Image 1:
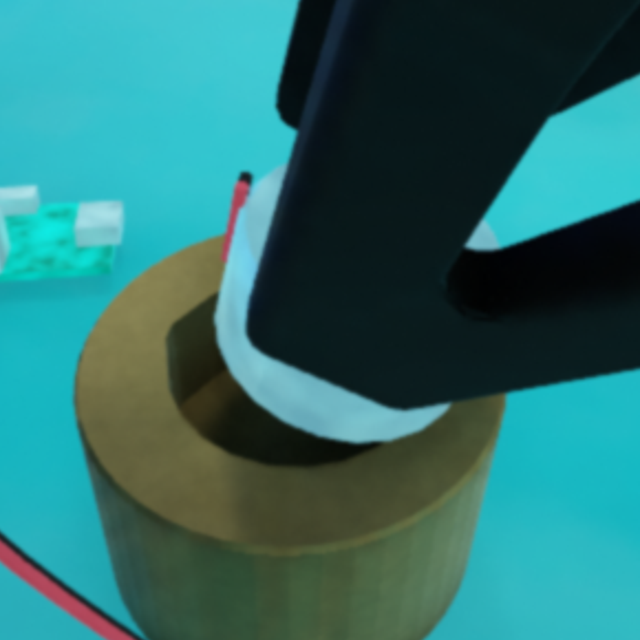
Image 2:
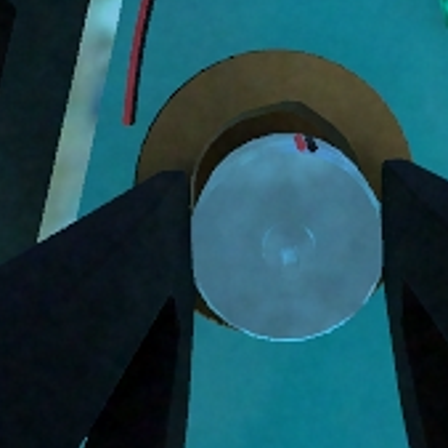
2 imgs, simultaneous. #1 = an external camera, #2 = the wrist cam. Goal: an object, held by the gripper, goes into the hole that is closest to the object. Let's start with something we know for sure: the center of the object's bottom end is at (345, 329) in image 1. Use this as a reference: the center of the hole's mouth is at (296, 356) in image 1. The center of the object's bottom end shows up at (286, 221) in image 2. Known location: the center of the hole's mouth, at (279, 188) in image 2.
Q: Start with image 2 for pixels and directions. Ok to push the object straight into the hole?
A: Not yet. Swing the object's back end 4 deg to the right and 12 deg toward the top of the picture, pivoting on its leading end. Shift the object 0.7 mm to the left and 4.4 mm toward the top of the picture. Then guide it straight in.
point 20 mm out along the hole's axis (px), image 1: (297, 186)
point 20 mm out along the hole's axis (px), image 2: (294, 187)
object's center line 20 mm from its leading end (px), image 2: (290, 268)
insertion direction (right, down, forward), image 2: [-0.15, 0.12, 0.98]
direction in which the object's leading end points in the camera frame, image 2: [-0.08, -0.09, 0.99]
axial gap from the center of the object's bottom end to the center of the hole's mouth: 3.4 mm
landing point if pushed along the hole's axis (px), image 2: (284, 220)
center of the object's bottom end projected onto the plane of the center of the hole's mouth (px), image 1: (343, 354)
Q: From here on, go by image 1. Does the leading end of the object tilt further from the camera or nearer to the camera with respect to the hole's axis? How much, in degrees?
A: further, 5 deg
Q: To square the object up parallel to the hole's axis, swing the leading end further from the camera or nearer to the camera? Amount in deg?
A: nearer, 5 deg
